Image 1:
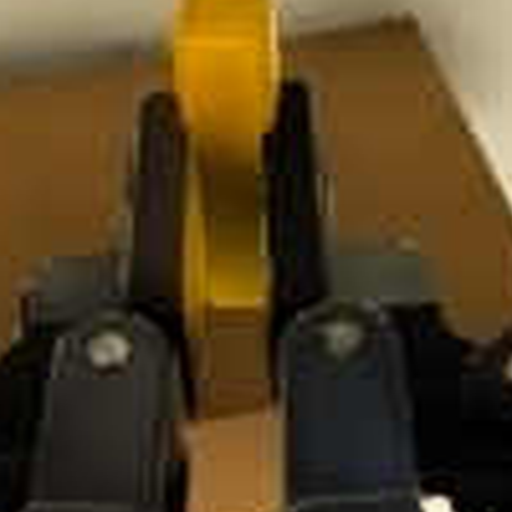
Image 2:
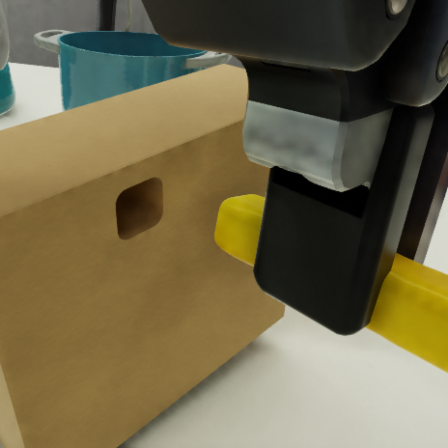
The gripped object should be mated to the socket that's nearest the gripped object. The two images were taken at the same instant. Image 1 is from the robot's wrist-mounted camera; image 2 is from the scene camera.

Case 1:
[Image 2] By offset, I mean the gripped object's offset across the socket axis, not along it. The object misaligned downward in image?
No
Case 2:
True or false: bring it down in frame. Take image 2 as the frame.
True
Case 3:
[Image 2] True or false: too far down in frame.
False
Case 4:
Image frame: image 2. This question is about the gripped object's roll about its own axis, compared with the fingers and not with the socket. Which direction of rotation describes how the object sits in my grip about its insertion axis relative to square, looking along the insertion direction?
Clockwise
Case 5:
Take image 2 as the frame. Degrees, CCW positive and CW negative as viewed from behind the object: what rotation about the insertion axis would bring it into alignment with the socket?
14°
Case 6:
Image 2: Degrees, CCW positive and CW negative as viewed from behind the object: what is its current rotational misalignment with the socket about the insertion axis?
-14°
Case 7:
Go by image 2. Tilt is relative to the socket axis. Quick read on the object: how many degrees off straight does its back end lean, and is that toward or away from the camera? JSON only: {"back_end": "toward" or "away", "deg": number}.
{"back_end": "toward", "deg": 2}
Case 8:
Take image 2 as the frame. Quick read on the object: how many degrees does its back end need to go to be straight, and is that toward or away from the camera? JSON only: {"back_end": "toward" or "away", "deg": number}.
{"back_end": "away", "deg": 2}
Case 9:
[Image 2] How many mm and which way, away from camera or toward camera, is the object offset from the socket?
4.7 mm away from the camera.
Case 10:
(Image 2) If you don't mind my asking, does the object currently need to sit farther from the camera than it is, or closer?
closer
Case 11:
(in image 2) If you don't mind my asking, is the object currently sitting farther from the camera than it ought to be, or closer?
farther
